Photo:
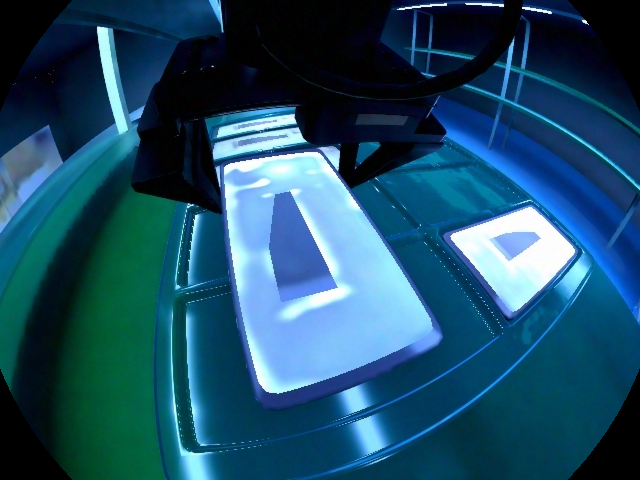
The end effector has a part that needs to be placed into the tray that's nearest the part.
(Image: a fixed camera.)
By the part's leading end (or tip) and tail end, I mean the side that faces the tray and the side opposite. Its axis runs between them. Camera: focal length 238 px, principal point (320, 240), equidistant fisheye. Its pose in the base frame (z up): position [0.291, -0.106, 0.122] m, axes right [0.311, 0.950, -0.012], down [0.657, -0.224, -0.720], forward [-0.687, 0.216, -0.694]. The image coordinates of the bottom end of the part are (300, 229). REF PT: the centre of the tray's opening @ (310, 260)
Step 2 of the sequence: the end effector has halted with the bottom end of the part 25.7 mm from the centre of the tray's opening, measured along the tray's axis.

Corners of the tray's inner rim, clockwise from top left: (191, 207), (366, 172), (501, 335), (189, 450)
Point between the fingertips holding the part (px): (284, 193)
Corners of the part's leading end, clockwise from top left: (220, 165), (319, 151), (443, 342), (262, 415)
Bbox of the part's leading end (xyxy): [220, 151, 443, 415]
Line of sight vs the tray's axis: 41.1°
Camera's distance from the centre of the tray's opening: 15.2 cm
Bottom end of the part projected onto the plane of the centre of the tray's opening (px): (303, 259)
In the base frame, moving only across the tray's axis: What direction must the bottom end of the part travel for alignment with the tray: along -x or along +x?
+x
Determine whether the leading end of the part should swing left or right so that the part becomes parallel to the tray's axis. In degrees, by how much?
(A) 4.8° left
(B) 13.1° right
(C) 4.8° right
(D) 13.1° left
C
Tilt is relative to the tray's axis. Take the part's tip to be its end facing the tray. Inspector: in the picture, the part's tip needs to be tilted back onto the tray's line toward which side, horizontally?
Right
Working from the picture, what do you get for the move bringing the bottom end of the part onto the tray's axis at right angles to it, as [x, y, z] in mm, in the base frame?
[2.6, 4.4, 0.0]
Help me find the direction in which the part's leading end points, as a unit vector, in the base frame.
[-0.10, -0.06, -0.99]
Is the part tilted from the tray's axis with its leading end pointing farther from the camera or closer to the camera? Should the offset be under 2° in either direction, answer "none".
Farther
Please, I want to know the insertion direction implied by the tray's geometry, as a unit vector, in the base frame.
[0.00, 0.00, -1.00]
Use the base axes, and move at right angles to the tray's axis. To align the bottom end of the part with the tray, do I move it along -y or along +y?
+y
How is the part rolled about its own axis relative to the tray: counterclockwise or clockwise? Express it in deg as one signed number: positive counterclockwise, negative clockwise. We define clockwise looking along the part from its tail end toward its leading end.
1.9
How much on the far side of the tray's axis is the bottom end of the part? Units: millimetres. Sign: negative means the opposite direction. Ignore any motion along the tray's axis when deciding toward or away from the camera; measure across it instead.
1.6
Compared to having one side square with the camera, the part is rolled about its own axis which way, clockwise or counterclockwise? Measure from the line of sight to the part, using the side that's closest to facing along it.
Counterclockwise
